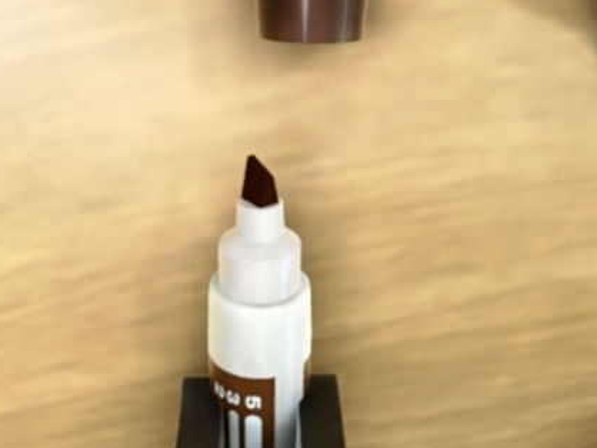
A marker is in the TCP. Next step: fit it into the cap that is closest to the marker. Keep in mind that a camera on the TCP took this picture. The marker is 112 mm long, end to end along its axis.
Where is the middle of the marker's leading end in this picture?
[258, 158]
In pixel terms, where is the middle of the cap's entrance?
[310, 37]
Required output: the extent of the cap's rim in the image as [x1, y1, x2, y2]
[262, 32, 357, 43]
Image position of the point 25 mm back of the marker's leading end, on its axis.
[257, 304]
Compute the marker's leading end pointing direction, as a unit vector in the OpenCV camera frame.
[0.04, -0.80, -0.60]
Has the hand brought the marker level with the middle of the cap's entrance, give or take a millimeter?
No
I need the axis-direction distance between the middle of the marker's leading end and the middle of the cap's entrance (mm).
16.5 mm
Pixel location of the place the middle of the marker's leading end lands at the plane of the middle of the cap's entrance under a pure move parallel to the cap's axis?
[258, 44]
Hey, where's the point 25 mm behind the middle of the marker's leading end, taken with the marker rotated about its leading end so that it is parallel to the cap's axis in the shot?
[259, 311]
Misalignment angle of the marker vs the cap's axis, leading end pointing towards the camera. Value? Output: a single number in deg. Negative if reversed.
5
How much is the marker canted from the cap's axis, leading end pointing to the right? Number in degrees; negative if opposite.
1
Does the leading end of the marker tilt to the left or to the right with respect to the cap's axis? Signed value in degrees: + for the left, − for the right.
-1
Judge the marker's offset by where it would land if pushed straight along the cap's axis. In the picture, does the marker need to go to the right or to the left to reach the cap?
It needs to go to the right.
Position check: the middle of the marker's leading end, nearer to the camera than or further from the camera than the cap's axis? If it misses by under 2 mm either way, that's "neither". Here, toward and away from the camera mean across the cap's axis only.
Nearer
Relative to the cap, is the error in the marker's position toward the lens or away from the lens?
Toward the lens
